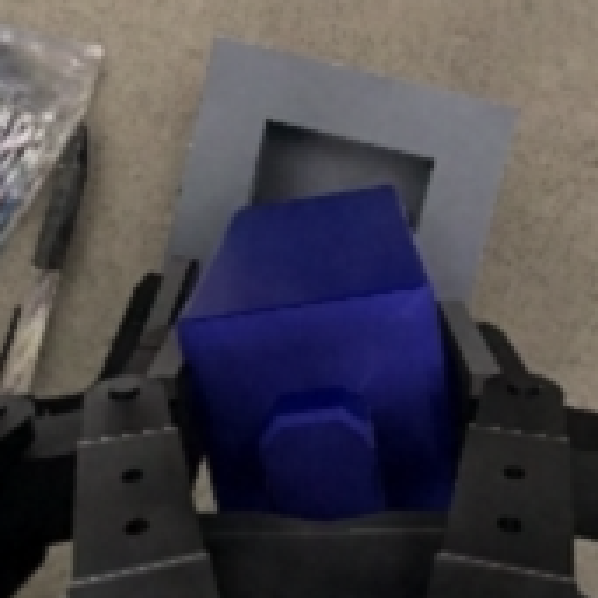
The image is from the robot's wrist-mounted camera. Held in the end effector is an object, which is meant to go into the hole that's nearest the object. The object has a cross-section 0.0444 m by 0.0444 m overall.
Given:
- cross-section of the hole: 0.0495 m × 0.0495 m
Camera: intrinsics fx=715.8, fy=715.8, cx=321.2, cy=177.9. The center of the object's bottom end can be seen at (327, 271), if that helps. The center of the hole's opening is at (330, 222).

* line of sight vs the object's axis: 19°
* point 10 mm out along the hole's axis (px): (329, 227)

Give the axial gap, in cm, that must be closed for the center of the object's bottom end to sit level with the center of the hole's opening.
Unclear from nearly end-on: probably 0.00 to 2.20 cm. A side view would help.
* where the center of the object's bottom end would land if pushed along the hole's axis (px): (327, 268)

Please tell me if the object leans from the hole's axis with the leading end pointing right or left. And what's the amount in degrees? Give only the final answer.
0°

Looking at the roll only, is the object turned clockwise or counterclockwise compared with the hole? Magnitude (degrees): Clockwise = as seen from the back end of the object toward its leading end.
counterclockwise, 23°

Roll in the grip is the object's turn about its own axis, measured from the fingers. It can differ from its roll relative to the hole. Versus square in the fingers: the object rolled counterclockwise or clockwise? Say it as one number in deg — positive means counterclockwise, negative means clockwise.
9

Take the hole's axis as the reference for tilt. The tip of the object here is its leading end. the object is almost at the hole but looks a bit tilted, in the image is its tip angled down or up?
its tip is angled up.

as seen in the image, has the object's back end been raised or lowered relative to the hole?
it's been lowered.

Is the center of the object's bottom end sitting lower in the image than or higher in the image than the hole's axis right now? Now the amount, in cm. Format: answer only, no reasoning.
lower, 1.32 cm

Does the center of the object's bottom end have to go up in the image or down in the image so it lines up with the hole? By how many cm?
up, 1.32 cm
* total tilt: 8°
